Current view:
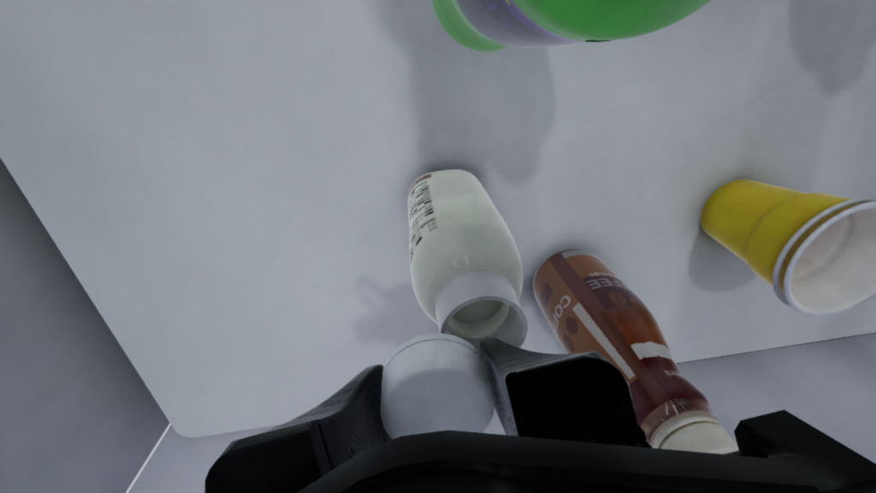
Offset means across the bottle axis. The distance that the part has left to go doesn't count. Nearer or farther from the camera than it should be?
farther
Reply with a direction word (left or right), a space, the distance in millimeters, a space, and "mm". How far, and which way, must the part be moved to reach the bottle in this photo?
right 21.5 mm
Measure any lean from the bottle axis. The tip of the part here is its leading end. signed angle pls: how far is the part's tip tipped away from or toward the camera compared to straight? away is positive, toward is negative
+6°
